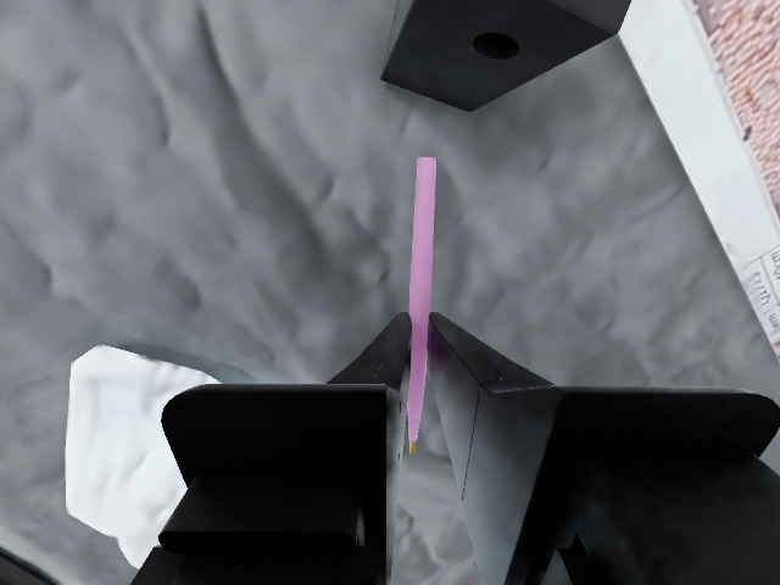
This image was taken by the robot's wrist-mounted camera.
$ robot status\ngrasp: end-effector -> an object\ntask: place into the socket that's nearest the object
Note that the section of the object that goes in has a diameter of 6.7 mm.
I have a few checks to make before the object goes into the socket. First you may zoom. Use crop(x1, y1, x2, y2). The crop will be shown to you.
crop(280, 0, 680, 400)
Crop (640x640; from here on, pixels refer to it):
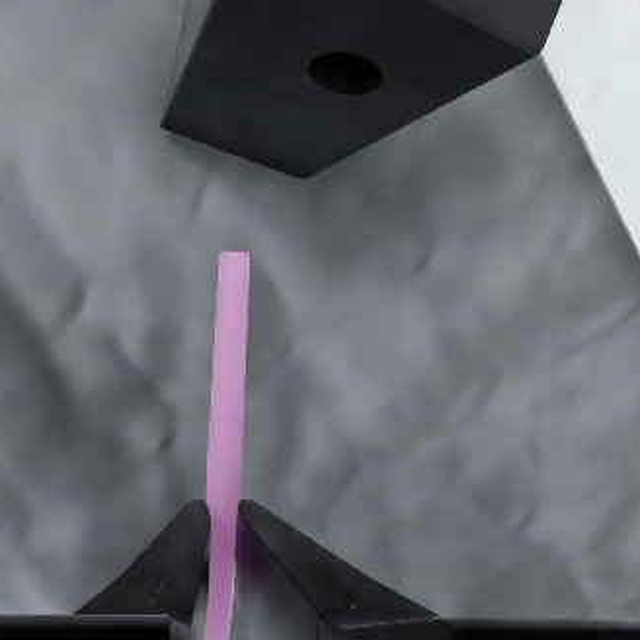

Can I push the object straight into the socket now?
Not yet. Tilt the object's back end 13° left and 9° towards the camera, pivoting on its leading end. Shift the object 10 mm right and 2 mm away from the camera. Then push it straight in.
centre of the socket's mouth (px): [345, 74]
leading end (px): [234, 252]
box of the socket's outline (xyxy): [308, 52, 382, 94]
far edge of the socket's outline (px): [337, 93]
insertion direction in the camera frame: [0.25, -0.92, -0.29]
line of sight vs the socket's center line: 65°
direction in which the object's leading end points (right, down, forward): [0.00, -0.91, -0.41]
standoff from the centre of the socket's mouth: 30 mm
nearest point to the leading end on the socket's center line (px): [286, 267]
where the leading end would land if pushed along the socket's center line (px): [288, 54]
